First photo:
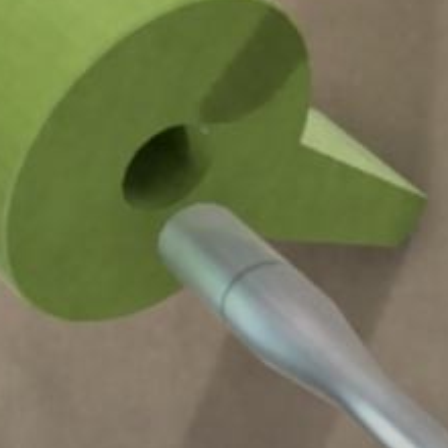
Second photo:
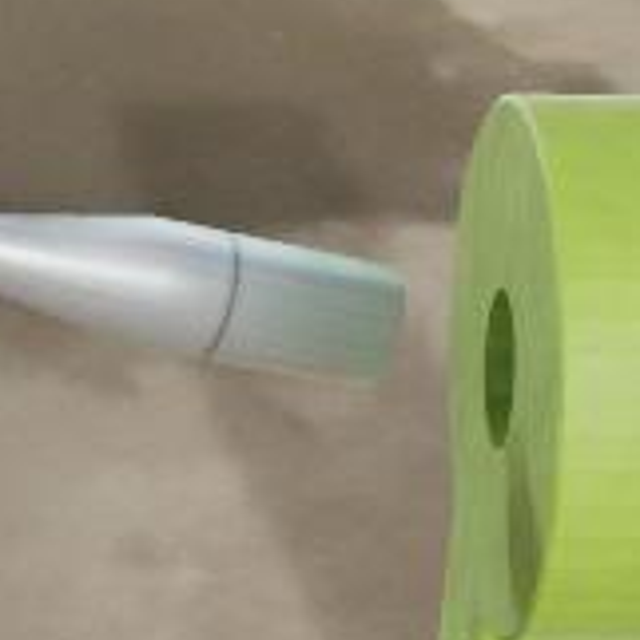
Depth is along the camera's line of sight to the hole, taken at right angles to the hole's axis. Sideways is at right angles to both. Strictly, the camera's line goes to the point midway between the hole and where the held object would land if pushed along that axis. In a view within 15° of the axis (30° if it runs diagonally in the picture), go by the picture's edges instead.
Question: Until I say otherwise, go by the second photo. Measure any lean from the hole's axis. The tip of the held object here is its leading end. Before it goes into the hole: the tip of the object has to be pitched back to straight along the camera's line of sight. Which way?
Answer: Toward the lens

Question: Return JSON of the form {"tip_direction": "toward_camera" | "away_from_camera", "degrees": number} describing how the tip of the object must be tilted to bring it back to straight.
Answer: {"tip_direction": "toward_camera", "degrees": 13.8}

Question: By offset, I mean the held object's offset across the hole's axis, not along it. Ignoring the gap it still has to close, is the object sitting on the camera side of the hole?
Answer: No

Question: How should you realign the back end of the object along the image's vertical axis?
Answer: Tilt it down

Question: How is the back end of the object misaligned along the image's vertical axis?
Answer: Tilted up

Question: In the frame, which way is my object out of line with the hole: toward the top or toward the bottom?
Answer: top

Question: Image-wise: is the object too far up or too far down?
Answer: Too far up

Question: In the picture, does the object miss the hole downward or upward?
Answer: It misses upward in the picture.
